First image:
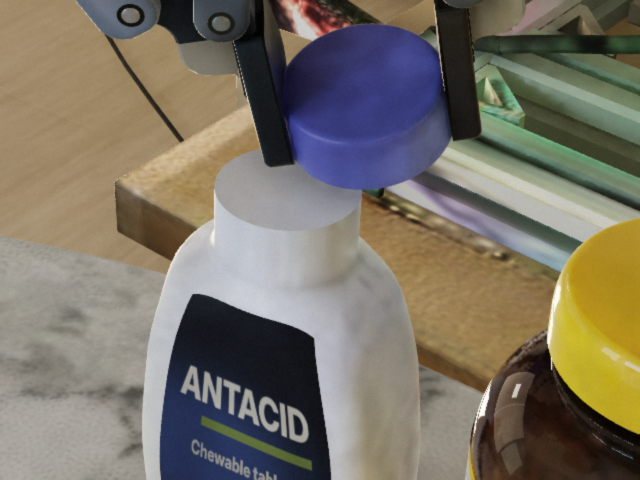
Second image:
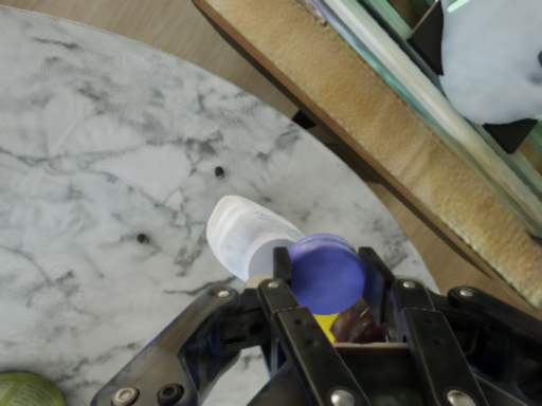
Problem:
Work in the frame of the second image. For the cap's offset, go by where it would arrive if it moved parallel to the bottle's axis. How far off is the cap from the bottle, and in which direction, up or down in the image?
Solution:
5 mm up
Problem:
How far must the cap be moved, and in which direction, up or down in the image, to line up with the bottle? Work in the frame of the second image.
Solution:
5 mm down
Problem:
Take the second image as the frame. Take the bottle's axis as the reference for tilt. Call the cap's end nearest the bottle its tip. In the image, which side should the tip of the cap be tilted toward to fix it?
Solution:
Left
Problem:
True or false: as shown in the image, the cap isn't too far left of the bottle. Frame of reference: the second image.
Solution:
True
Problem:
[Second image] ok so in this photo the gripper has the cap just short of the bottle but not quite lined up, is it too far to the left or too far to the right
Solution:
too far to the right
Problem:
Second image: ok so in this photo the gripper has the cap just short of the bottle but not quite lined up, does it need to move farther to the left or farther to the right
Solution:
farther to the left
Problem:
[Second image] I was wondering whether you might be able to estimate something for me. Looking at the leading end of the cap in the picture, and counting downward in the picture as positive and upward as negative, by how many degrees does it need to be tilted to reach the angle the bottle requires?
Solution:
+15°
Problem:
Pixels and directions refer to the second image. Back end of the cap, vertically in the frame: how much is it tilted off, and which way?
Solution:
15°, down
